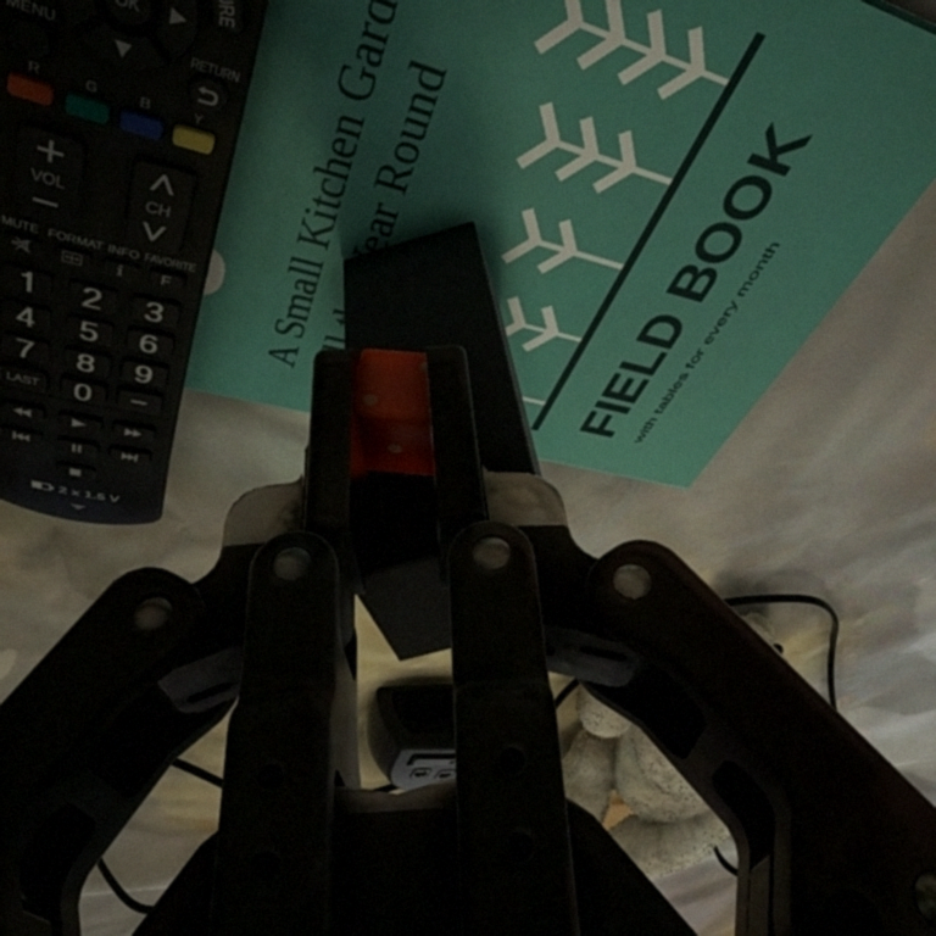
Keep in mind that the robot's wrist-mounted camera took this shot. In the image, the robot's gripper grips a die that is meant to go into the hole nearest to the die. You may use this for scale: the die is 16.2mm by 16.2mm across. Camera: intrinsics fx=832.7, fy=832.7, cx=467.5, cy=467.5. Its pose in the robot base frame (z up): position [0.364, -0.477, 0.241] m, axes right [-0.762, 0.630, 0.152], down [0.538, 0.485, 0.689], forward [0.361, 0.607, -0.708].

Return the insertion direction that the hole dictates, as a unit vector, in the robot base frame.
[0.41, 0.91, 0.00]
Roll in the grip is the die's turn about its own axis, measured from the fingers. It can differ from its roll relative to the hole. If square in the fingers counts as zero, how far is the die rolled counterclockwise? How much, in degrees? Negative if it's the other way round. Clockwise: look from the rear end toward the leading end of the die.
-11
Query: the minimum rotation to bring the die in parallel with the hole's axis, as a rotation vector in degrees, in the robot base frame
[9, -4, 13]
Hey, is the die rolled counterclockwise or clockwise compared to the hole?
Clockwise
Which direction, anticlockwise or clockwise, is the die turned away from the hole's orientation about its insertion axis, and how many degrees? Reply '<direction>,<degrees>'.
clockwise,15
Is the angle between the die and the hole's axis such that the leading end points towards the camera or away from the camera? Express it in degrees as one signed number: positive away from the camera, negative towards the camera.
12
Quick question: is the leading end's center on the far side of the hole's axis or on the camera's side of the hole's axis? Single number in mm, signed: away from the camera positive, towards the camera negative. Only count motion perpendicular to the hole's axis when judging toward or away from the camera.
0.2
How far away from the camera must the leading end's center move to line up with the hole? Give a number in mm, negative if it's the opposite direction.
-0.2
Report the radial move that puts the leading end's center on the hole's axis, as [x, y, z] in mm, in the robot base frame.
[-0.3, 0.1, 0.1]
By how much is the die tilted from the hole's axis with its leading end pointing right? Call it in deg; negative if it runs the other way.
-11
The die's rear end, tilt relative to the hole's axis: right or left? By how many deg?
Right, 11°
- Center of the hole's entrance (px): (424, 476)
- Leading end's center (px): (405, 440)
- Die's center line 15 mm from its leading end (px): (399, 387)
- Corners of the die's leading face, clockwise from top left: (371, 404), (453, 411), (442, 479), (355, 471)
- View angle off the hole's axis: 46°
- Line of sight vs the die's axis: 38°
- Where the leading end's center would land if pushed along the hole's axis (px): (422, 477)
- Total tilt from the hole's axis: 16°
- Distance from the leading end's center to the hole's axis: 0.3 mm
